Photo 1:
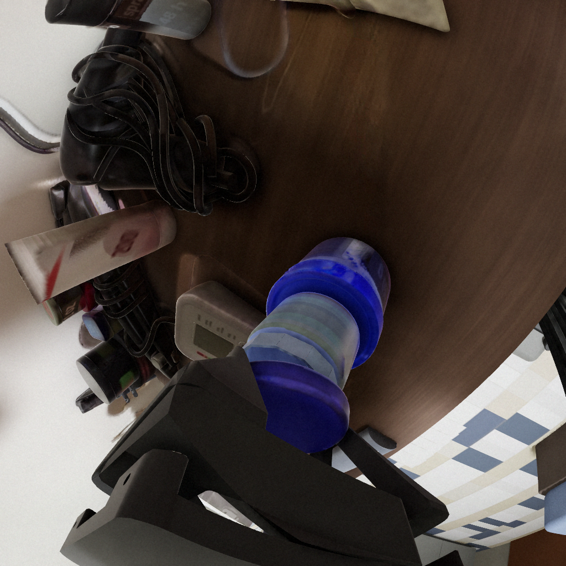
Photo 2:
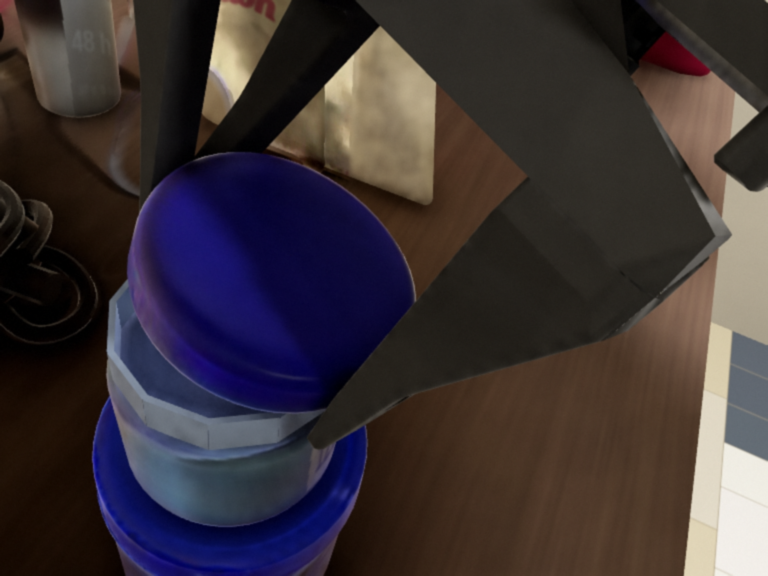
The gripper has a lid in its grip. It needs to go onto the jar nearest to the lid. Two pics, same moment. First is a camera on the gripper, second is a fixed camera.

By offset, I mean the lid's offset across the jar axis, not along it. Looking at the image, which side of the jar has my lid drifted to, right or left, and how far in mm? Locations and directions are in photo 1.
Right, 6.3 mm
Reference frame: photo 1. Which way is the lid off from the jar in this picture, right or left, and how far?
Right, 6.3 mm
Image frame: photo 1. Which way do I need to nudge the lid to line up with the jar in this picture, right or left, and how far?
Left, 6.3 mm
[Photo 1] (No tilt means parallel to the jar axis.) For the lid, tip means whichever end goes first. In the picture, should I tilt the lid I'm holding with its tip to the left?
No
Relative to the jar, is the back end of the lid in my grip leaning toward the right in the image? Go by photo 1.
Yes
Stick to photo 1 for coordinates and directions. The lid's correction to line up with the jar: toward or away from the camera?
Away
